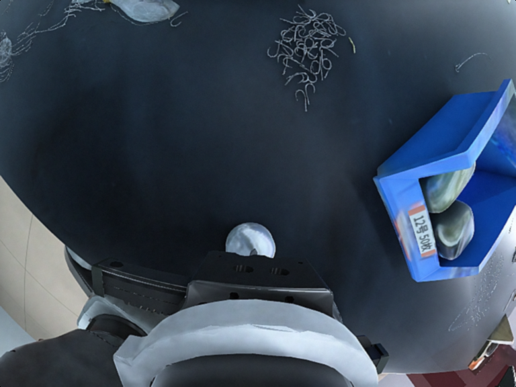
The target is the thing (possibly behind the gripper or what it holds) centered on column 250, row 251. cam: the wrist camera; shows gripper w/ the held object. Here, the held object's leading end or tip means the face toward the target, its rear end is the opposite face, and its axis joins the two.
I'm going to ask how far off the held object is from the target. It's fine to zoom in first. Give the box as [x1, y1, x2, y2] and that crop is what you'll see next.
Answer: [210, 190, 310, 290]
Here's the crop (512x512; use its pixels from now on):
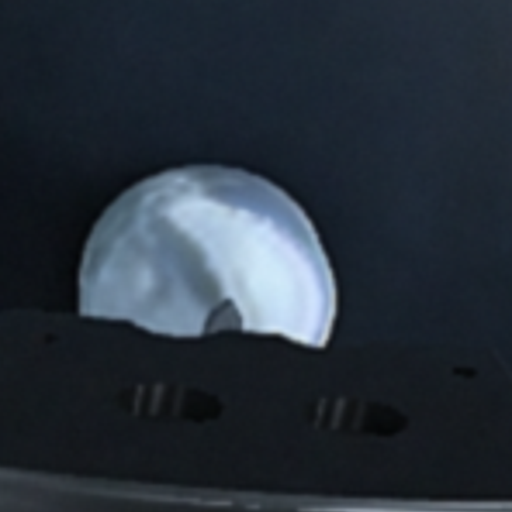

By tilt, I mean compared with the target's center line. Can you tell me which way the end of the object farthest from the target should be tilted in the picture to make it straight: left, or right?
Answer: Right

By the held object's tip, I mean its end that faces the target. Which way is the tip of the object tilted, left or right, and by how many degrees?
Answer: Right, 7 degrees

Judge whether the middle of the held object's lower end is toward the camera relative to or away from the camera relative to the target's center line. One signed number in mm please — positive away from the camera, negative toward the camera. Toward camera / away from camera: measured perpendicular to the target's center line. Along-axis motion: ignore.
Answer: +2.6

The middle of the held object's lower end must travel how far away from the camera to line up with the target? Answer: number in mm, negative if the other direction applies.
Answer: -2.6
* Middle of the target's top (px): (209, 314)
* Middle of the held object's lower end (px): (213, 356)
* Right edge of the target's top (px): (332, 290)
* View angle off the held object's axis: 30 degrees
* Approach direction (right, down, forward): [-0.12, -0.22, 0.97]
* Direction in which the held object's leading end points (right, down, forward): [0.01, -0.21, 0.98]
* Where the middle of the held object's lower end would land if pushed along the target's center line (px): (208, 330)
